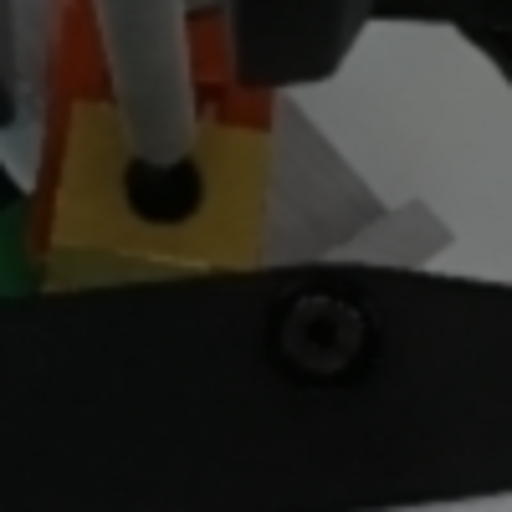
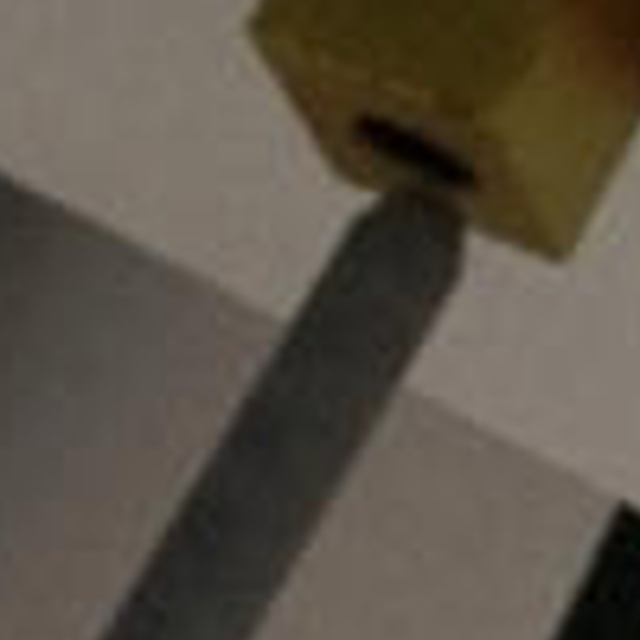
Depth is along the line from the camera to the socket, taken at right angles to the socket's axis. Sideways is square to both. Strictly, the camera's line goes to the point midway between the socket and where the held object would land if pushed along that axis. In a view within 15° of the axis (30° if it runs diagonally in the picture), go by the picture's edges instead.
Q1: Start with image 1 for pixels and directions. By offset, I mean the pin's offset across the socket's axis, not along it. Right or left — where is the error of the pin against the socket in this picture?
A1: Left
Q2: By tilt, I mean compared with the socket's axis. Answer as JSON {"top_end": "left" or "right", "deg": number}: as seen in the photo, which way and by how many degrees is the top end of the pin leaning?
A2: {"top_end": "left", "deg": 12}
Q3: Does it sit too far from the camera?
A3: Yes.
